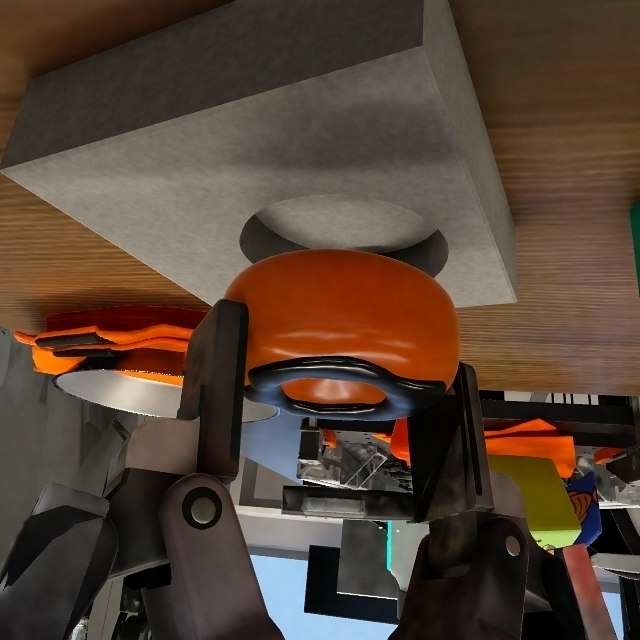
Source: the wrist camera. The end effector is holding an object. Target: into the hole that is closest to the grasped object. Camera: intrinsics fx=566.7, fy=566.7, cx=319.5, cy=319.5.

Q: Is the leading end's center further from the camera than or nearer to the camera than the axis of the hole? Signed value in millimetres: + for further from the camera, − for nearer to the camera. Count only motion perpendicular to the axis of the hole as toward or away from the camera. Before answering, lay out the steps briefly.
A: Leading end at (340, 298), hole at (343, 254)
Gap along the axis ≈ 20.7 mm
Pushed straight in, it lands at (345, 227)
Its miss has a component of 26.7 px nearer to the camera
Scale that way ≈ 1.71 px/mm
Offset = 26.7 / 1.71 = 15.6 mm
Final answer: -15.6
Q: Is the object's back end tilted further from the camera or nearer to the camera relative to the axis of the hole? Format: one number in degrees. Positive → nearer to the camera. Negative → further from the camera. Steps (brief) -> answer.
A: If it were straight, the object would be seen about 67° from end-on
It's seen about 65° from end-on
Its back end leans 67 - 65 = 2° nearer to the camera, so its leading end points further from the camera
Final answer: 2
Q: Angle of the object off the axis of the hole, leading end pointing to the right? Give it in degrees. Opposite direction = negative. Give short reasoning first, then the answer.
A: Leading end at (340, 298)
20 mm back along its center line: (335, 373)
If it were straight, that would be at (334, 373)
The difference has a component of 0.9 px to the right
At about 4.1 px/mm, that's 0.9 / 4.1 = 0.2 mm
Its back end leans asin(0.2 / 20) = 1° that way, so its leading end points to the left
Final answer: -1
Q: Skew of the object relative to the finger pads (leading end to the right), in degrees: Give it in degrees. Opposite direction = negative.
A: 0
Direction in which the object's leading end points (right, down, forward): [0.08, -0.92, 0.38]
